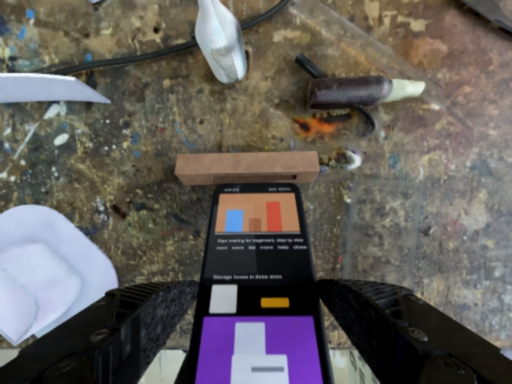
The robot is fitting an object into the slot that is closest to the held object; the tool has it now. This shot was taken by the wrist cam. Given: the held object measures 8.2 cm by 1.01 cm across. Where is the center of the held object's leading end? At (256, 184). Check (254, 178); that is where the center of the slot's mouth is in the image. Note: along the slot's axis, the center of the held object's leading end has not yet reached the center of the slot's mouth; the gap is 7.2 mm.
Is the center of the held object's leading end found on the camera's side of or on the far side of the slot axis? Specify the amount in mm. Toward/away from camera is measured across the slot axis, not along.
Can't tell exactly from this view: somewhere between 5.0 mm to the camera's side and 5.0 mm to the far side. A closer look or another angle would help.
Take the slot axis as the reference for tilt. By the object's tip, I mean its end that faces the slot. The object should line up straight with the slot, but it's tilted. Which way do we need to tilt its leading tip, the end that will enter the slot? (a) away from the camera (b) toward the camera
b
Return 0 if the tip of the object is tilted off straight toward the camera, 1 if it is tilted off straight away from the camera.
1
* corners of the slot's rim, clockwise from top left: (210, 176), (297, 174), (295, 179), (213, 181)
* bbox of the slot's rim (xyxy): [210, 174, 297, 181]
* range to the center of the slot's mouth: 18.2 cm
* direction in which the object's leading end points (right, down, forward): [0.00, -0.82, 0.57]
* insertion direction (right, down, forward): [-0.01, -0.93, 0.38]
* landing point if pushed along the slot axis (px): (256, 178)
